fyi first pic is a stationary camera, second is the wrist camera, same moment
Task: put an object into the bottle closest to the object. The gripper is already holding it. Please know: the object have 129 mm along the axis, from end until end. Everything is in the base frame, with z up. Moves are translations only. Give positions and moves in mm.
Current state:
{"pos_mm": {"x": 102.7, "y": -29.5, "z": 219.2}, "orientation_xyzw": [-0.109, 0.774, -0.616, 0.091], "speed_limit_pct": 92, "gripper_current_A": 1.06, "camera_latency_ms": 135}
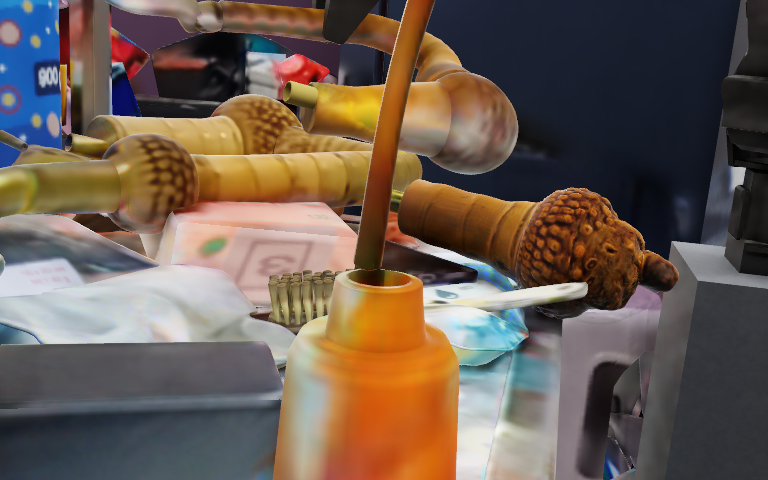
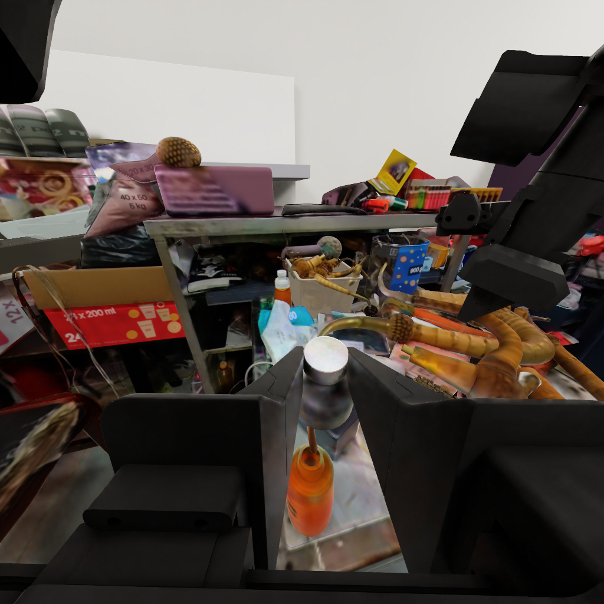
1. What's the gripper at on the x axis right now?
102.7 mm
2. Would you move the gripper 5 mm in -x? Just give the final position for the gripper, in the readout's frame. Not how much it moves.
{"x": 97.7, "y": -29.5, "z": 219.2}
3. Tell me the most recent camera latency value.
135 ms
